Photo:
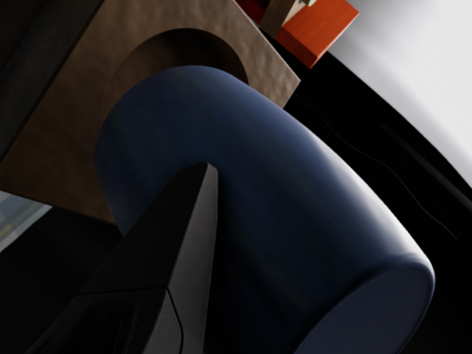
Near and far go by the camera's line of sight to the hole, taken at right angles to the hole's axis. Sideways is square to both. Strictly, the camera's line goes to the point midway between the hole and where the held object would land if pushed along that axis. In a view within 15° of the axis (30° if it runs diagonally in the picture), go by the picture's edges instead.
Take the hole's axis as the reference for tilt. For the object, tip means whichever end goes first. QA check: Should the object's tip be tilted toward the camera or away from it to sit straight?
The tip should be tilted 8° toward the camera.
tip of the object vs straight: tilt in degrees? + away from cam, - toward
+8°
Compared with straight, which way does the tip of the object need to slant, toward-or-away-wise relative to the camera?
Toward the camera
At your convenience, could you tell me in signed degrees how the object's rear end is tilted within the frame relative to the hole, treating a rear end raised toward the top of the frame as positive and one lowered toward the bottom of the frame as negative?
-6°
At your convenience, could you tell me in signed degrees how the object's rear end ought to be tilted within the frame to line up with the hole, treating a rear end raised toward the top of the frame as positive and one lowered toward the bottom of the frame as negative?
+6°
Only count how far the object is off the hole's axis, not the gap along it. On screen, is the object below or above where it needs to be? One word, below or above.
below
